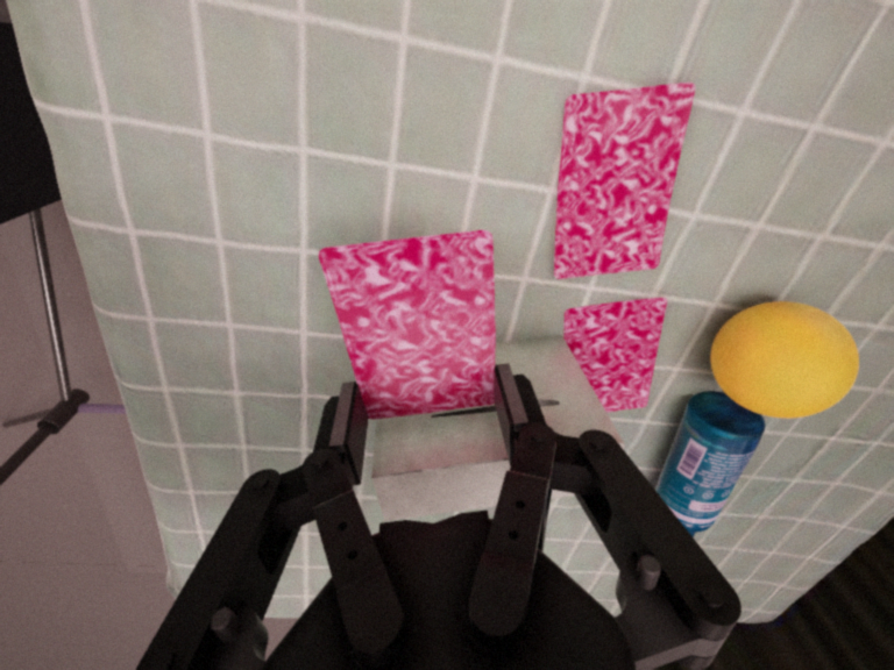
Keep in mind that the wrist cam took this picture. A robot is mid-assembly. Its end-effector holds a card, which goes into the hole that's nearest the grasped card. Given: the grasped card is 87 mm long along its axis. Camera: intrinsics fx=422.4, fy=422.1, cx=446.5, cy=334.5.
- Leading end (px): (432, 412)
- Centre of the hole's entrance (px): (494, 407)
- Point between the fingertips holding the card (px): (428, 393)
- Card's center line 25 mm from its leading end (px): (426, 374)
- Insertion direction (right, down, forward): [0.09, 0.83, 0.55]
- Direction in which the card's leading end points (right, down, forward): [0.07, 0.75, 0.65]
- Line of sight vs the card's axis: 39°
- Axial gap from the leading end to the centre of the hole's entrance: 11.7 mm
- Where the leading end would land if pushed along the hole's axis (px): (435, 430)
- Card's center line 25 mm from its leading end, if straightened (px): (425, 368)
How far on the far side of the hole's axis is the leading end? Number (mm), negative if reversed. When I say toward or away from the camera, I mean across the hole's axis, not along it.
-11.6
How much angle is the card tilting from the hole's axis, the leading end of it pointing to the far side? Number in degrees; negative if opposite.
7
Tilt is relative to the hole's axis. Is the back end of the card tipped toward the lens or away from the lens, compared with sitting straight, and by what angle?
Toward the lens, 7°
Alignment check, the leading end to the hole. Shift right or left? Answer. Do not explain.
Right
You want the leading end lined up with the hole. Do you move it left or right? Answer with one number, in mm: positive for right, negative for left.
29.2
